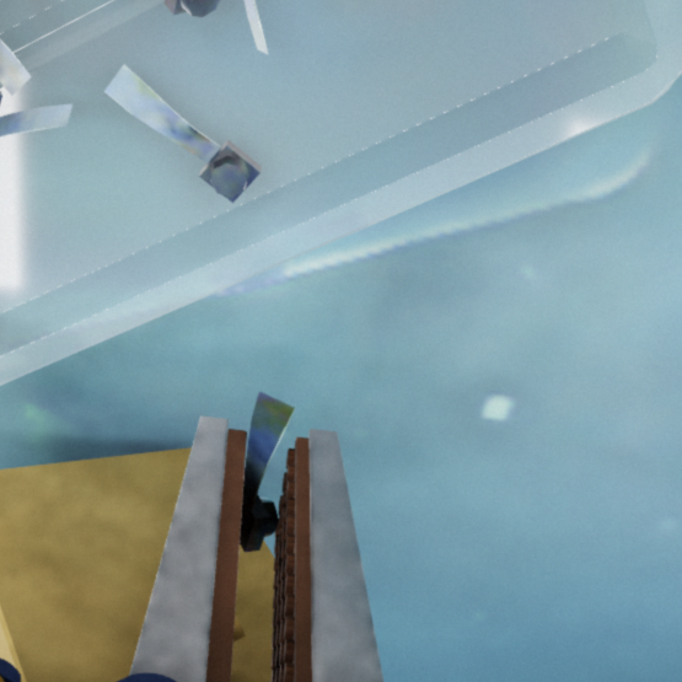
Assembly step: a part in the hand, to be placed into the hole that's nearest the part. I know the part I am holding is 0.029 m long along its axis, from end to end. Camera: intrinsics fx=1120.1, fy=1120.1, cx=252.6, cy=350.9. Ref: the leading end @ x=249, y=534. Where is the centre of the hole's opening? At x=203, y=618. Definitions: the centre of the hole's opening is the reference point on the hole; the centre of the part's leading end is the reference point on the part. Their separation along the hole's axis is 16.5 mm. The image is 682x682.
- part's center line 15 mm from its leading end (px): x=270, y=467
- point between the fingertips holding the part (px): x=260, y=489
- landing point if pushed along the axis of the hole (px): x=229, y=604
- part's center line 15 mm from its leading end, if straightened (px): x=270, y=465
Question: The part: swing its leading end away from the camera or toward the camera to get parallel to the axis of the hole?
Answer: toward
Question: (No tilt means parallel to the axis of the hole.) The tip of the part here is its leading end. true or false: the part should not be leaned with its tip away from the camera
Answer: true
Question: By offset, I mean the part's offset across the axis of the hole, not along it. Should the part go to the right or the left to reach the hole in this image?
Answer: The left
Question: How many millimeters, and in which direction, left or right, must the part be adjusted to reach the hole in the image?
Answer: 3.6 mm, left
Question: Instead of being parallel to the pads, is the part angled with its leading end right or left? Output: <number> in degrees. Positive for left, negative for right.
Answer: 6
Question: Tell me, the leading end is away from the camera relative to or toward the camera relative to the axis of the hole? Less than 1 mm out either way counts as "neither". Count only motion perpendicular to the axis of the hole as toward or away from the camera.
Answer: away
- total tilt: 2°
